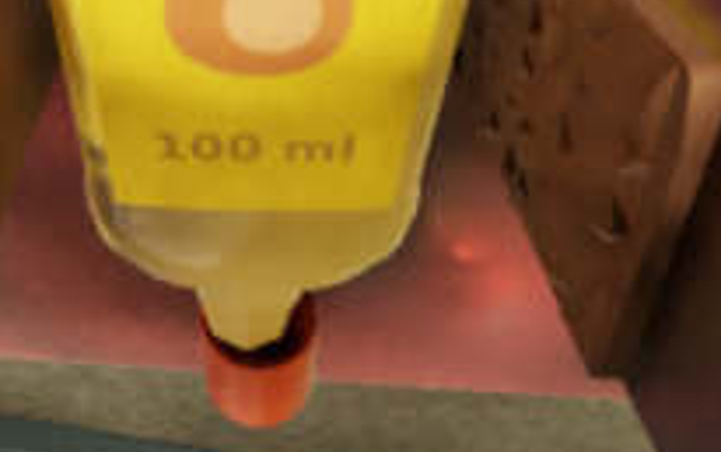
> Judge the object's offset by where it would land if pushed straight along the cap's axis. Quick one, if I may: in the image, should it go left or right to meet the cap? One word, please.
right
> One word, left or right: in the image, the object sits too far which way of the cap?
left
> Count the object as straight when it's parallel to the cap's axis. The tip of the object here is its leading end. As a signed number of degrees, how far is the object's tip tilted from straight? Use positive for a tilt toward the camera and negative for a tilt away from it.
-7°
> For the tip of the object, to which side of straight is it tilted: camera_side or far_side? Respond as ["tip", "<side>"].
["tip", "far_side"]
